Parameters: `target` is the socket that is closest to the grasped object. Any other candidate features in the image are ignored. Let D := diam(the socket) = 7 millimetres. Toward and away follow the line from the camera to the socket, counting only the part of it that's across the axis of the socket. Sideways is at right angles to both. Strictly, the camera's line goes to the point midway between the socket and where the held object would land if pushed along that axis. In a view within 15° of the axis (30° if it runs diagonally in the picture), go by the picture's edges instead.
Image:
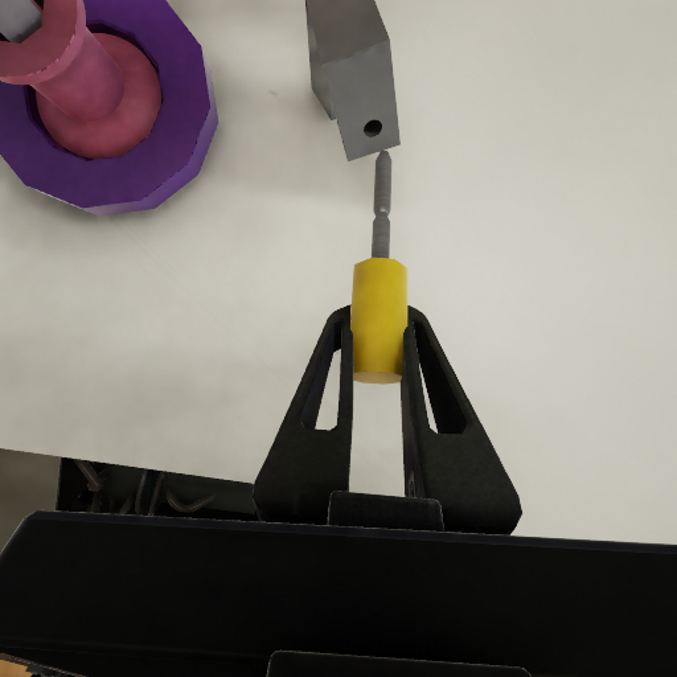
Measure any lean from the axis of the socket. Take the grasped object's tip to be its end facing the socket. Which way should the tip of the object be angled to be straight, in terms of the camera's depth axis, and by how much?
Away from the camera, 1.9°
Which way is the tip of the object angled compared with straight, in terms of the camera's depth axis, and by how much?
Toward the camera, 1.9°
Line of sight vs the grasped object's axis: 45.9 deg
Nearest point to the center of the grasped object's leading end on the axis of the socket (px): (379, 150)
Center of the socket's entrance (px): (372, 128)
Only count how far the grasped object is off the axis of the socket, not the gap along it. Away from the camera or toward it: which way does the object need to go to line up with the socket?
toward
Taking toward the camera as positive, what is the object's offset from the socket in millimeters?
-2.1 mm
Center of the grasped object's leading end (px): (384, 153)
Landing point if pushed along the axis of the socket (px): (377, 131)
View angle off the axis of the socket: 38.8 deg
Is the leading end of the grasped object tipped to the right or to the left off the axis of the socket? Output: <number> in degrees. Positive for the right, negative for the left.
14.9
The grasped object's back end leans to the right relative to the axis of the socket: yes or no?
No
